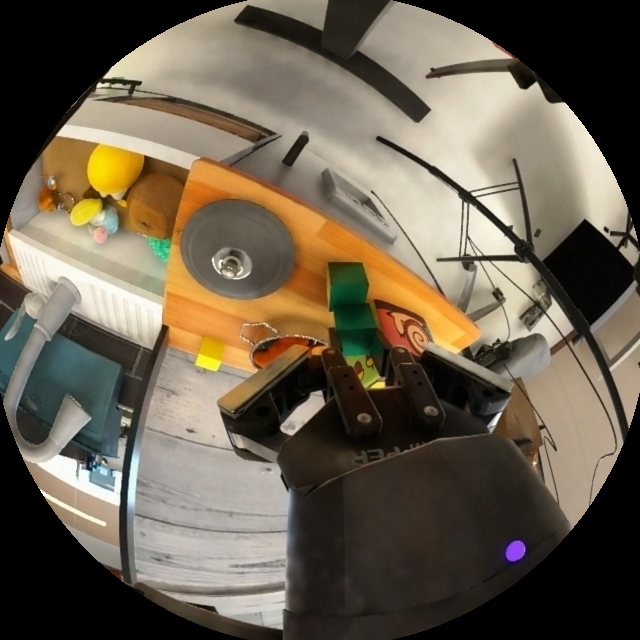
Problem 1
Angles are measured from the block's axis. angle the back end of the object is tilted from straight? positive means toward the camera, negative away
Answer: +9°
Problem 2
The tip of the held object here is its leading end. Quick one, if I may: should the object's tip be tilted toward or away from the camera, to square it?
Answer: Toward
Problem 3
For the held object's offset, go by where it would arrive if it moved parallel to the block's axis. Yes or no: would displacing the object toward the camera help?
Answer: Yes
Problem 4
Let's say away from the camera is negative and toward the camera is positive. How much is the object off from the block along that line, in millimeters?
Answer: -18.9 mm
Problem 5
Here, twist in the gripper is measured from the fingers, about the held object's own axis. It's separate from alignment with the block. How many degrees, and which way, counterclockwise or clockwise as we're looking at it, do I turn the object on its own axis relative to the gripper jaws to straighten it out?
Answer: 5 degrees clockwise
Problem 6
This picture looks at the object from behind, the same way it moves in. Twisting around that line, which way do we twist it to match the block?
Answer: Clockwise.
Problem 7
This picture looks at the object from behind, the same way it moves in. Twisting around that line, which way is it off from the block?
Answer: Counterclockwise.
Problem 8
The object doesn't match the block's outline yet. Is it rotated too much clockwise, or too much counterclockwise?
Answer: It's rotated too much counterclockwise.
